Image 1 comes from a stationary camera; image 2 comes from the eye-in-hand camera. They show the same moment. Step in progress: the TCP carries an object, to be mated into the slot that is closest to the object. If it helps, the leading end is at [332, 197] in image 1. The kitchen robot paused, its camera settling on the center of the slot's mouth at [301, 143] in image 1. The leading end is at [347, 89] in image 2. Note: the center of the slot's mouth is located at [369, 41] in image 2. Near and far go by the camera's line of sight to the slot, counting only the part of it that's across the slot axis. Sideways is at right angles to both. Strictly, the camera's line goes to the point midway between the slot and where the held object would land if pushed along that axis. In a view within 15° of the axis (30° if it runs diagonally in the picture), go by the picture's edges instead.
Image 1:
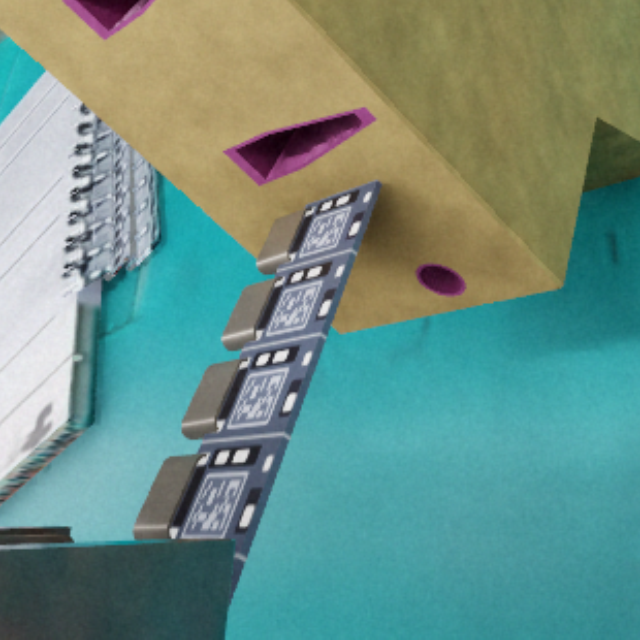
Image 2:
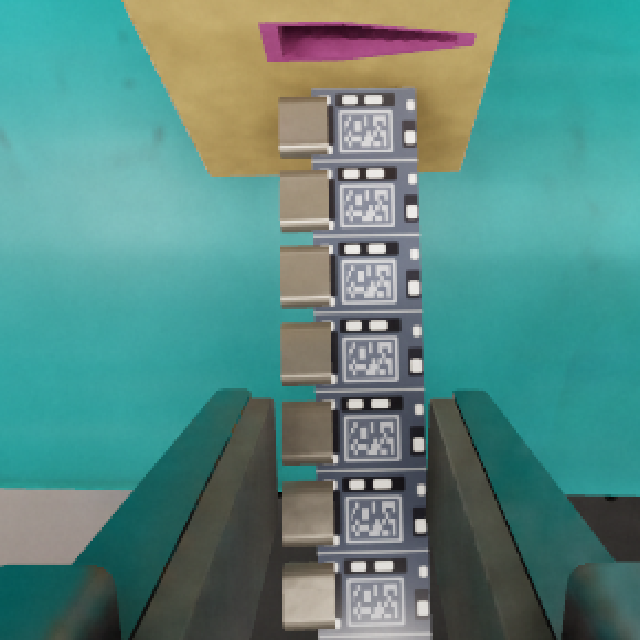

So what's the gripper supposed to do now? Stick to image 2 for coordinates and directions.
Swing the object's tail end 4° to the near side, pivoting on its leading end. Shift the object 3.1 mm right and 9.7 mm to the near side. Then push it straight in.
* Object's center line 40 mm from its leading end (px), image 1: [203, 516]
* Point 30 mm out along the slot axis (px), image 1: [184, 347]
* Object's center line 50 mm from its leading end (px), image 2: [359, 438]
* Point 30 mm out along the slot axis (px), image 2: [375, 262]
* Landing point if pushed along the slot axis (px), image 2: [347, 86]
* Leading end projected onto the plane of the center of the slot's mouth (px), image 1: [333, 194]
